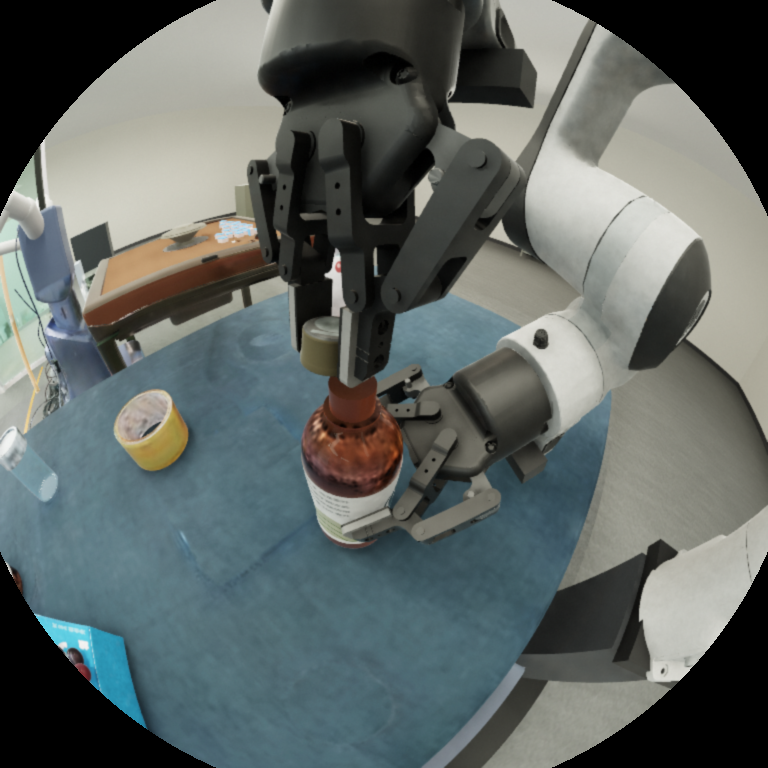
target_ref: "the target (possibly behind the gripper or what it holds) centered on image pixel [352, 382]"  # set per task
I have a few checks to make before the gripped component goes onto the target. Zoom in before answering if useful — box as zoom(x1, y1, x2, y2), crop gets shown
zoom(270, 300, 400, 430)
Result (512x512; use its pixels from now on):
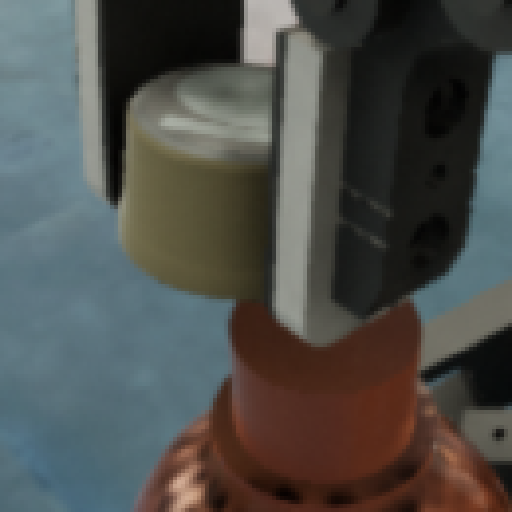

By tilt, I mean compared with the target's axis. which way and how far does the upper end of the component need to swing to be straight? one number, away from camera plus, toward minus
-6.8°

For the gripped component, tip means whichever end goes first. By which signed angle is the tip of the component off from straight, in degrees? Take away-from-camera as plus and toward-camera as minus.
-6.8°

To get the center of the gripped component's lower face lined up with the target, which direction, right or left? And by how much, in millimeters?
Right, 10.9 mm

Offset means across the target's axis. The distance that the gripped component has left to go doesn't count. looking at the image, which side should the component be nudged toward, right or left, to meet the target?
right

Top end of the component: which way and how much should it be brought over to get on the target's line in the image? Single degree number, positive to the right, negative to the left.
-4.9°

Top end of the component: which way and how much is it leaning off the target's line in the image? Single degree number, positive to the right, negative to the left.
4.9°

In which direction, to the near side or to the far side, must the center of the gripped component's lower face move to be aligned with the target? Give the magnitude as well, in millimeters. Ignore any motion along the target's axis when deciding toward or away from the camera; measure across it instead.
Near side, 6.0 mm

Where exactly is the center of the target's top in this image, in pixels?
[325, 325]

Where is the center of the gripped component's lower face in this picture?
[240, 234]

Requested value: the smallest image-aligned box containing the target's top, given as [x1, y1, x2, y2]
[229, 265, 422, 395]

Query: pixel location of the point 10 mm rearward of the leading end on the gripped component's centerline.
[245, 164]

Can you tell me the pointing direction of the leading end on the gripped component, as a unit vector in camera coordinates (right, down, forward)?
[-0.16, 0.81, 0.56]

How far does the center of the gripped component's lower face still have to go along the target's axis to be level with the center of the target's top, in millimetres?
10.2 mm

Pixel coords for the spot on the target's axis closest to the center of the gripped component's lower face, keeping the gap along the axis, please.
[327, 263]
